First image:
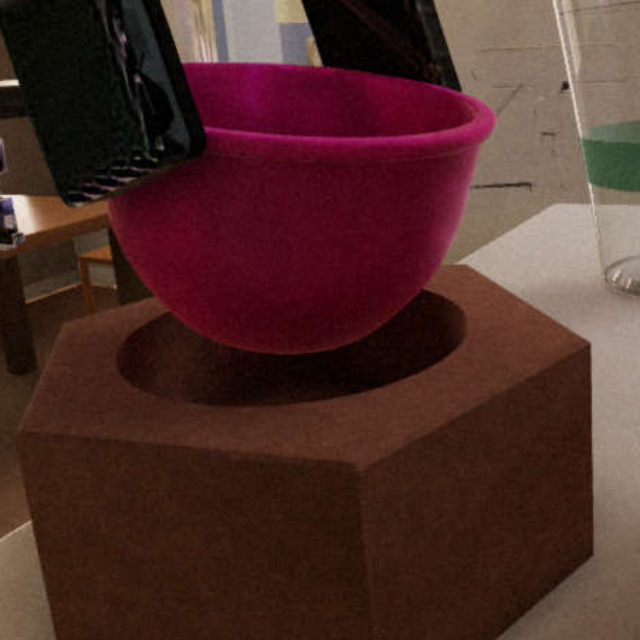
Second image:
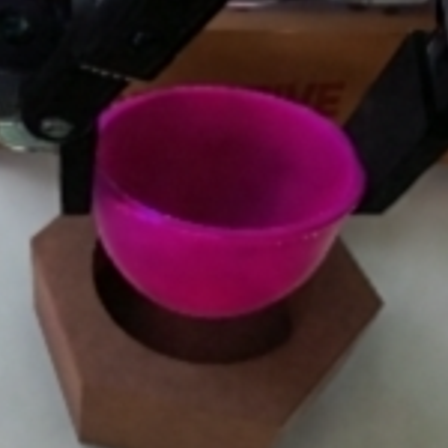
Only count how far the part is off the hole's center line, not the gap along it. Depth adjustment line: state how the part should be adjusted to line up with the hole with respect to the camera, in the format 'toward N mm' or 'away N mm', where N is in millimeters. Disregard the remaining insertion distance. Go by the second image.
away 3.4 mm

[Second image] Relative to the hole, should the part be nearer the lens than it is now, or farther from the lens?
Farther

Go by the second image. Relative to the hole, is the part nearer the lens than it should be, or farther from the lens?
Nearer

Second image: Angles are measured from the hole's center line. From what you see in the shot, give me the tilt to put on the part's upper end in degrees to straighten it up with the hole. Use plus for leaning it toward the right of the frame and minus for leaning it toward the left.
3°

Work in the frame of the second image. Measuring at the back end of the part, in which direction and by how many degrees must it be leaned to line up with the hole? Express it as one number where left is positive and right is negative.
-3°

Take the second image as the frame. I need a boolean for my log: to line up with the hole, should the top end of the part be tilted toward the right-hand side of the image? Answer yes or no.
yes

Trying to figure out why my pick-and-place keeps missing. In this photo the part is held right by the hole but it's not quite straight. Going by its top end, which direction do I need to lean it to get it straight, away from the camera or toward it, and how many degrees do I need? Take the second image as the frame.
Toward the camera, 12°
